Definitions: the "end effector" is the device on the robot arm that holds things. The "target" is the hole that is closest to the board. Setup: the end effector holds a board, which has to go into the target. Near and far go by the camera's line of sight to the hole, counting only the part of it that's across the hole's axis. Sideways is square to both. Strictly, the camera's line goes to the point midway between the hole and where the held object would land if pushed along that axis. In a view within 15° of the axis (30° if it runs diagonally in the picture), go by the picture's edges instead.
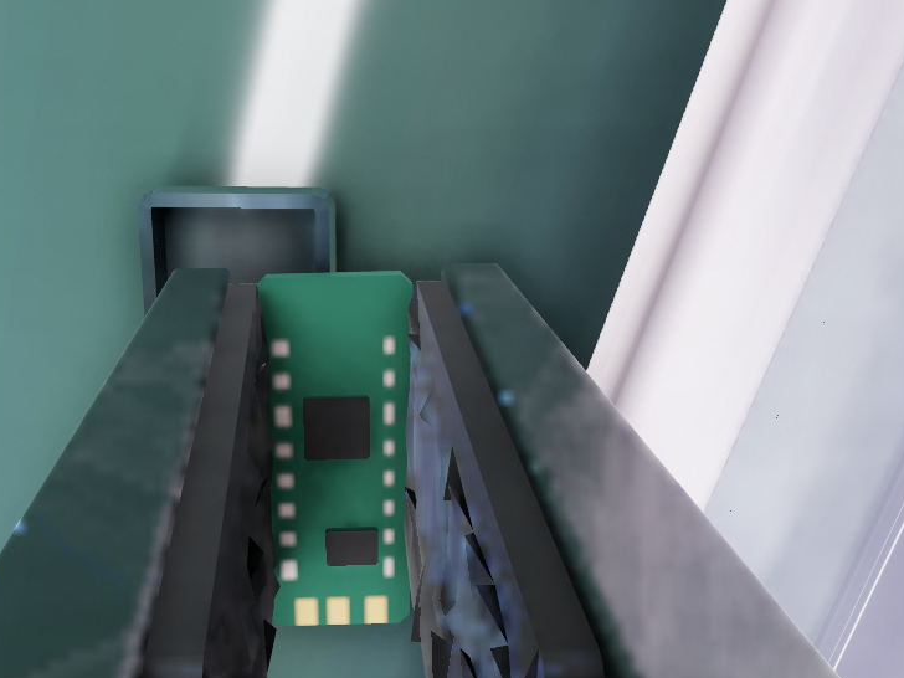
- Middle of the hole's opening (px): (240, 396)
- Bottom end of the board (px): (336, 455)
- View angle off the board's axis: 26 degrees
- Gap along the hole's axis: 7 mm
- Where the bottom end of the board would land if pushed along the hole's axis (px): (347, 423)
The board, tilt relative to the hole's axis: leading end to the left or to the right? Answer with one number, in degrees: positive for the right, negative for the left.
-10
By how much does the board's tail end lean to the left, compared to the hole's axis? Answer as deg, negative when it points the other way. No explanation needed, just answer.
-10
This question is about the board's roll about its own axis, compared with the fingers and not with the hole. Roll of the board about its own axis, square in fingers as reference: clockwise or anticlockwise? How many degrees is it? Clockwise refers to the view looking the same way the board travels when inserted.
0 degrees
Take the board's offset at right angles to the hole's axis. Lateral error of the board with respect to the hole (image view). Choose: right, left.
Right
